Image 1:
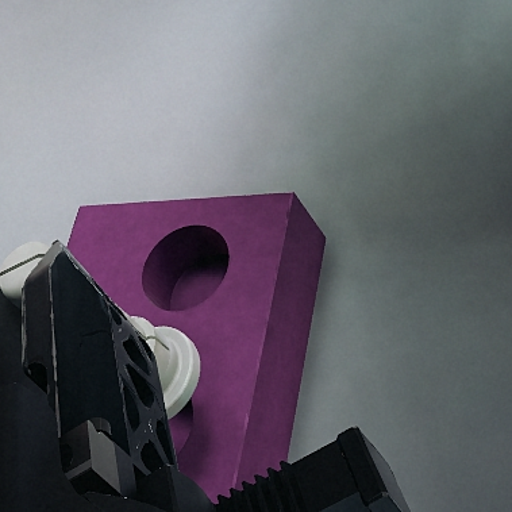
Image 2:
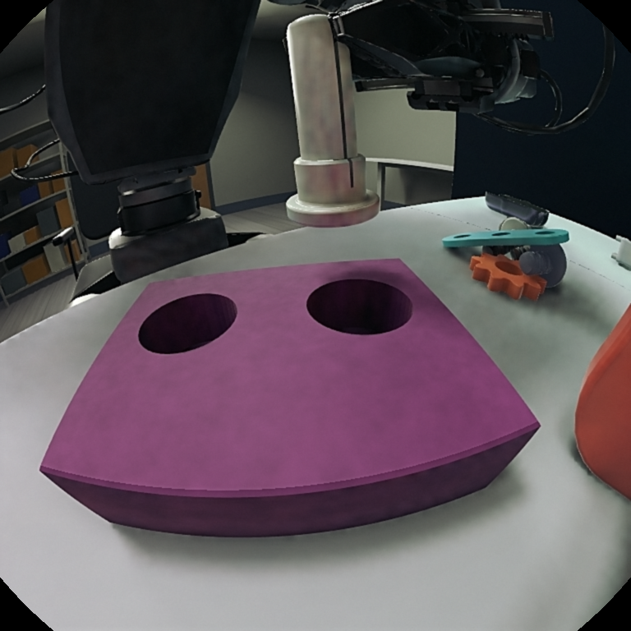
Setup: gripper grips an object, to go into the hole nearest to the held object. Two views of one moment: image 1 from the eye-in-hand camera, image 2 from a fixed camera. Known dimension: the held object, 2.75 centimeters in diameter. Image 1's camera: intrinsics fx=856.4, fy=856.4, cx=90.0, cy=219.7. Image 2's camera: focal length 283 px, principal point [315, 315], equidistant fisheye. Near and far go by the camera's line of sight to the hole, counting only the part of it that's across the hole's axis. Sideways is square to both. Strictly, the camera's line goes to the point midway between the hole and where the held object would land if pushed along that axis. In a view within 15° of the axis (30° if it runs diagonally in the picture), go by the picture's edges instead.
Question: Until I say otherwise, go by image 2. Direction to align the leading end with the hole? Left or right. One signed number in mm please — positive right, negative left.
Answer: 8.2

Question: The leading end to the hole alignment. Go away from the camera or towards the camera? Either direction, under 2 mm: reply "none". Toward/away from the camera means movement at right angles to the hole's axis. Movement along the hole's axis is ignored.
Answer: Towards

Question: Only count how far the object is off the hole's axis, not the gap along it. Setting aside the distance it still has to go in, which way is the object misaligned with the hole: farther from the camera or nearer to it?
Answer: Farther

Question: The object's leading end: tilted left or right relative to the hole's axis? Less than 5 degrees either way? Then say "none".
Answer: none

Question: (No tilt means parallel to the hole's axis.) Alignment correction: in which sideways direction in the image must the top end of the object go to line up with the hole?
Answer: Right

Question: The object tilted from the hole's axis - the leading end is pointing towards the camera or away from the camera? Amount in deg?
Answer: 6.7 degrees away
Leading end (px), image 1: [158, 381]
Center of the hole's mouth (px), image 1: [145, 420]
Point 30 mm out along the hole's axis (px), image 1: [91, 382]
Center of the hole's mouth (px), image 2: [360, 302]
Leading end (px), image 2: [333, 214]
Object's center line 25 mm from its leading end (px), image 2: [327, 132]
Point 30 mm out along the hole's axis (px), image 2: [364, 197]
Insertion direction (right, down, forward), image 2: [0.03, 0.84, 0.55]
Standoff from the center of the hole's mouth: 22.3 mm
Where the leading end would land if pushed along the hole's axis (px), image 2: [334, 280]
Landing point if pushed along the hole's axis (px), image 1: [196, 410]

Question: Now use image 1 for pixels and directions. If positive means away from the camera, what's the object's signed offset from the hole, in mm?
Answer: -12.2 mm
